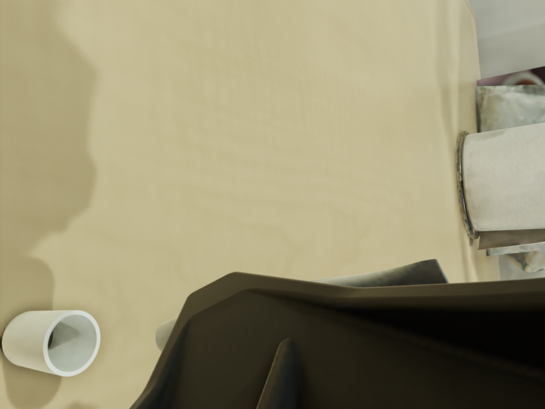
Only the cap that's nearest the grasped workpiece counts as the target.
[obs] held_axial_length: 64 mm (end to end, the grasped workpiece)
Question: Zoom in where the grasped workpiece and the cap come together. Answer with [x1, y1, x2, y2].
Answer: [20, 169, 260, 409]
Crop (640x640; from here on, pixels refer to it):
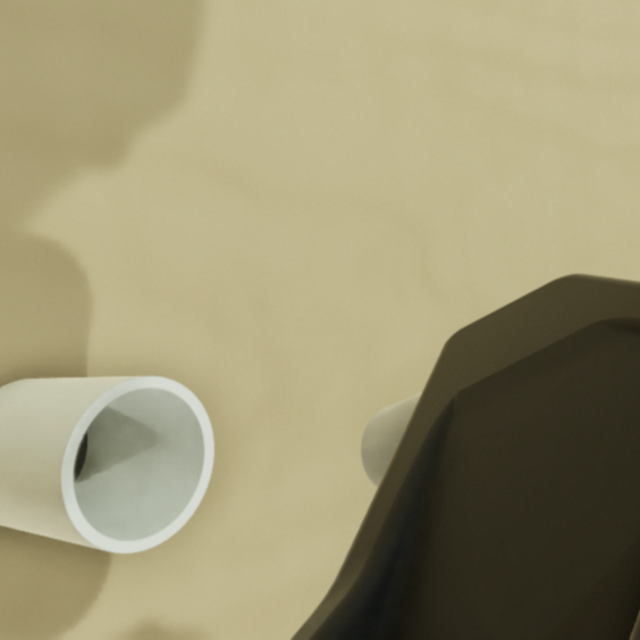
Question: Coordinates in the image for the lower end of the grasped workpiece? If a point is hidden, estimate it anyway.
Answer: (386, 450)
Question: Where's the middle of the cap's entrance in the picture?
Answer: (142, 463)
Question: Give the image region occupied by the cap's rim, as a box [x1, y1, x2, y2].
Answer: [74, 388, 204, 540]
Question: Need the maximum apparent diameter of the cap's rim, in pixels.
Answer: 157 px
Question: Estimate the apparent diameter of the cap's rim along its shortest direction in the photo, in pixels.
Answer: 123 px
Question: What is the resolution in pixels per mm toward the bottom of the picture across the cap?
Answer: 12.0
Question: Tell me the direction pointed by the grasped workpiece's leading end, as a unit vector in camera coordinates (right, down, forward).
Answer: [-0.83, 0.23, 0.50]
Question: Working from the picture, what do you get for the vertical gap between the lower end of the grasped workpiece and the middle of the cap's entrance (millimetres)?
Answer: 22.2 mm
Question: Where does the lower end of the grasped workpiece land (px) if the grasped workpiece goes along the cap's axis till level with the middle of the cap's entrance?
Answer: (214, 434)
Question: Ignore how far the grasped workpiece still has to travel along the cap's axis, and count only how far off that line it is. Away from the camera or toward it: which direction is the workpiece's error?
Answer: Away from the camera.
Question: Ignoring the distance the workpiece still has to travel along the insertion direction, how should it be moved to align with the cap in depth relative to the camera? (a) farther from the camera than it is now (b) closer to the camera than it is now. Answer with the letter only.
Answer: b
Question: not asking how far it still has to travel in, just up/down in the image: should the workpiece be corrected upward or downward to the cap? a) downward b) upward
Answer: a
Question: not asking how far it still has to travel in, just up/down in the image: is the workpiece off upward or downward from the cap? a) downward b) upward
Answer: b
